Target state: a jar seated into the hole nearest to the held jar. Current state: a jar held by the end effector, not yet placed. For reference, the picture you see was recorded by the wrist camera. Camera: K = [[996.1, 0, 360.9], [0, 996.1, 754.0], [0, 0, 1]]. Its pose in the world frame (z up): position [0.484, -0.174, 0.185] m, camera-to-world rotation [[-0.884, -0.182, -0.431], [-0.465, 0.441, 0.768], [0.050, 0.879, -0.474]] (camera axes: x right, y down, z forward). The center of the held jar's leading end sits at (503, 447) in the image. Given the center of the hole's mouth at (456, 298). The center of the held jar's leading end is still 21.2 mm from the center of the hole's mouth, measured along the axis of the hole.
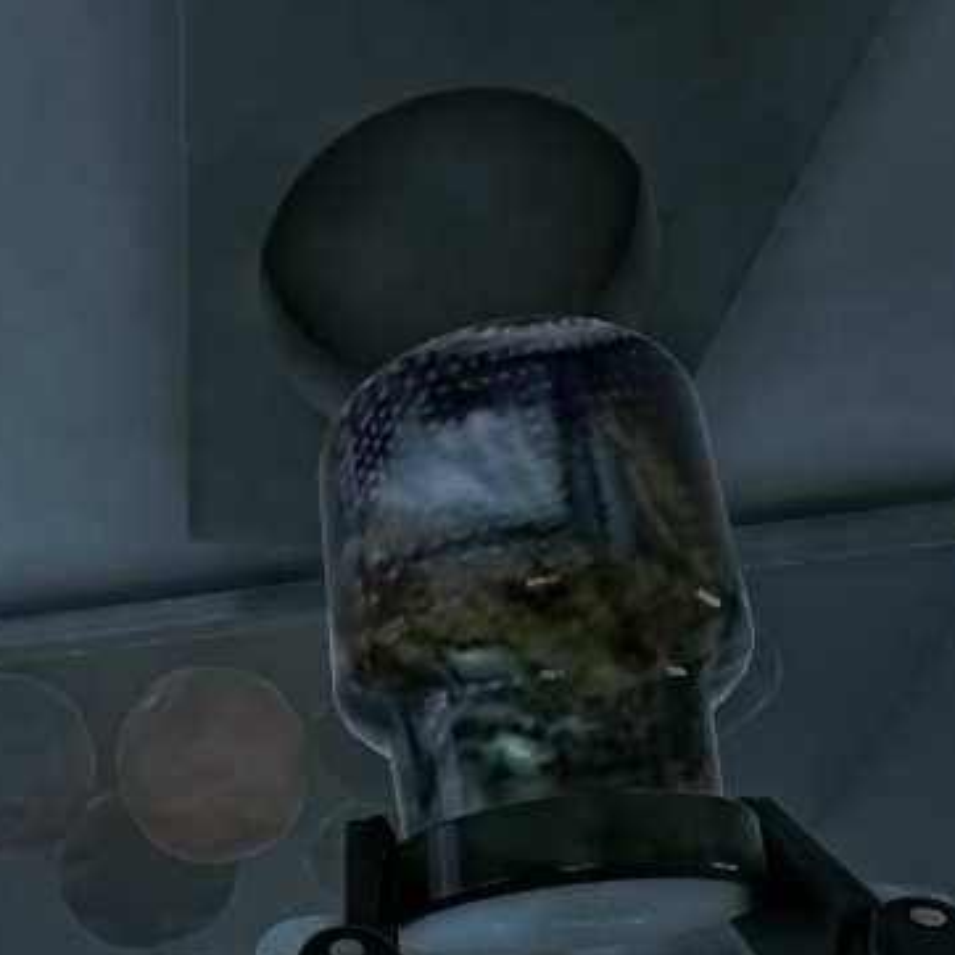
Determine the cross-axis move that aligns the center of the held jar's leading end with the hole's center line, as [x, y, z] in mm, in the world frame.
[14.8, -10.7, 0.0]
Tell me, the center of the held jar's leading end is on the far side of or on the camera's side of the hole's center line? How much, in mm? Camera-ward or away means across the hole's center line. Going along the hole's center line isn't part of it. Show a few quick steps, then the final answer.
Leading end at (503, 447), hole at (456, 298)
Gap along the axis ≈ 21.2 mm
Pushed straight in, it lands at (490, 369)
Its miss has a component of 76.7 px away from the camera
Scale that way ≈ 4.32 px/mm
Offset = 76.7 / 4.32 = 17.8 mm
Final answer: 17.8 mm to the far side
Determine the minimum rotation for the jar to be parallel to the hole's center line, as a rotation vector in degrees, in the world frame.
[6, 5, 0]
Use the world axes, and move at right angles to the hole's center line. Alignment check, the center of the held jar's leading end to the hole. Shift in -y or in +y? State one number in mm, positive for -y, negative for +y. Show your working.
Move right ≈ -4.3 mm, along [-0.76, -0.65, 0.00]
Move away from the camera ≈ -17.7 mm, along [-0.65, 0.76, 0.00]
y: -4.3 × -0.65 + -17.7 × 0.76 = -10.7 mm
Final answer: 10.7
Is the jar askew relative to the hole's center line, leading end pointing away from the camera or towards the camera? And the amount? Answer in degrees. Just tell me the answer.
7° towards
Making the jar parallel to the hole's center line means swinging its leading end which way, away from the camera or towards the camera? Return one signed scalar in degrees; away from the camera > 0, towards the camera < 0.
7
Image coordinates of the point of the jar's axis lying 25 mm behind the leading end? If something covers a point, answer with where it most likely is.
(520, 561)
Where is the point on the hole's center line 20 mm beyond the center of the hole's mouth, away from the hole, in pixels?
(467, 374)
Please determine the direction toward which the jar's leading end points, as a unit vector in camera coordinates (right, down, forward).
[-0.07, -0.93, 0.36]
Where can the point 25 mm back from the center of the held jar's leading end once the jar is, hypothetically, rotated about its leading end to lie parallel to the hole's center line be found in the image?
(519, 551)
